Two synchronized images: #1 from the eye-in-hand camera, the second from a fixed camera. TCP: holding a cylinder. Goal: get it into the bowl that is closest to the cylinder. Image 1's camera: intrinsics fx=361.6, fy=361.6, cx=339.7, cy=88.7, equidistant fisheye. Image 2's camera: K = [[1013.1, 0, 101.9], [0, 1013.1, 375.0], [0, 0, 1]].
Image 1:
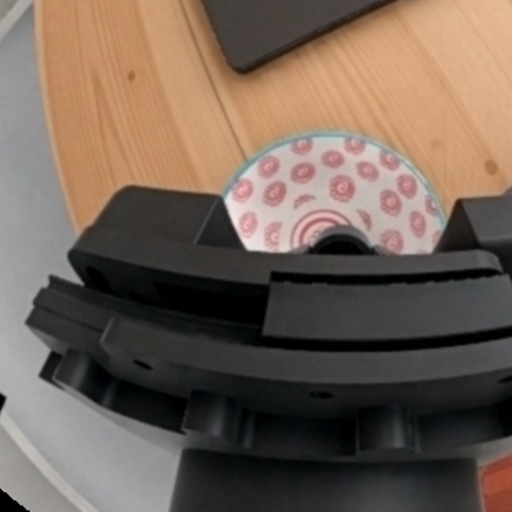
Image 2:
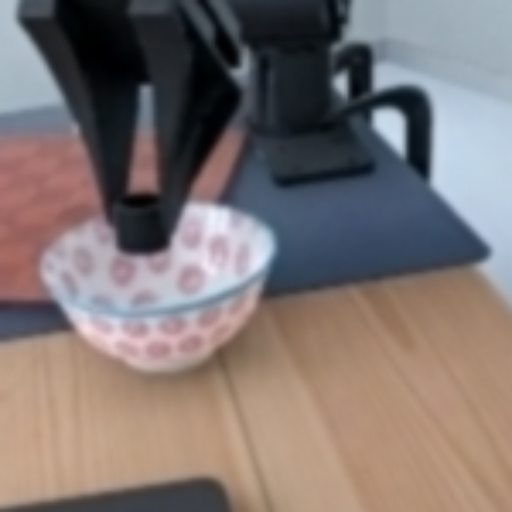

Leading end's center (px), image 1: (341, 252)
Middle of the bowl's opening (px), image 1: (326, 251)
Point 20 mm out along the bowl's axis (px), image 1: (324, 256)
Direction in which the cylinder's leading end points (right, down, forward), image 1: [0.02, 0.20, 0.98]
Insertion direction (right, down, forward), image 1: [0.01, 0.32, 0.95]
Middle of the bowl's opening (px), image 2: (157, 251)
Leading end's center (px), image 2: (143, 246)
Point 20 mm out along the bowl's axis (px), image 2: (153, 215)
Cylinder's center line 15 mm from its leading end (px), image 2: (142, 218)
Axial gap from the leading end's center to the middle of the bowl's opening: 2 mm
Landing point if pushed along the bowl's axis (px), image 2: (144, 250)
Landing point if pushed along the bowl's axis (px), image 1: (341, 252)

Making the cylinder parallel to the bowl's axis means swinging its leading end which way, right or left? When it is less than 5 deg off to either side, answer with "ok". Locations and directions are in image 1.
ok

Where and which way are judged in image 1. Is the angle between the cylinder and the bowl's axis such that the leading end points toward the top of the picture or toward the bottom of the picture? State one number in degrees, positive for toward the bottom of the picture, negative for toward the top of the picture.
-7

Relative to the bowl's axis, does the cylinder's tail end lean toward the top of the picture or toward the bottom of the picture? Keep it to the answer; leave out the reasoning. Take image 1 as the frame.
Down

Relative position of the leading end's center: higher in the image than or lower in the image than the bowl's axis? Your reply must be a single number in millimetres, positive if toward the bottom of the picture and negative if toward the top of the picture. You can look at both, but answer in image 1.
0
